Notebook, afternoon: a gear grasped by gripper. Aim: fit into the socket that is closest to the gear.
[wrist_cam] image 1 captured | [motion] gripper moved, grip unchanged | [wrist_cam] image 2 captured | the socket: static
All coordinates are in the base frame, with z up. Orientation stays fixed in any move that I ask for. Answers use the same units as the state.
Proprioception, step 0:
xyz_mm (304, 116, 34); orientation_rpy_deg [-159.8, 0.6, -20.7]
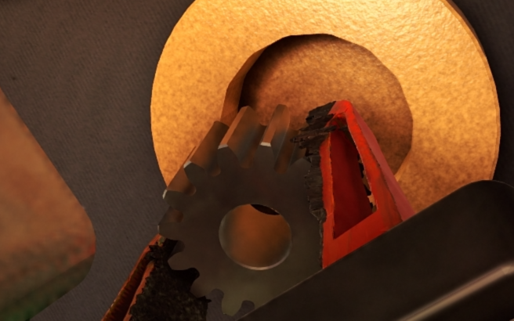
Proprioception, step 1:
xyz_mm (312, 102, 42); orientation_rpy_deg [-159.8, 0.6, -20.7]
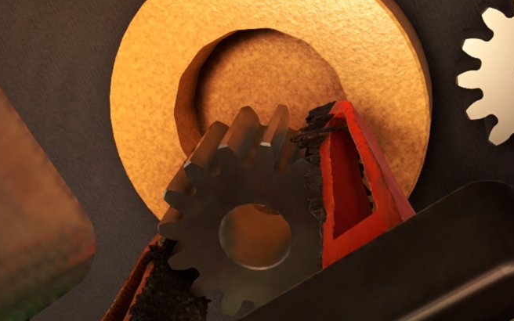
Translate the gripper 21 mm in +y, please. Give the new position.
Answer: (312, 123, 42)
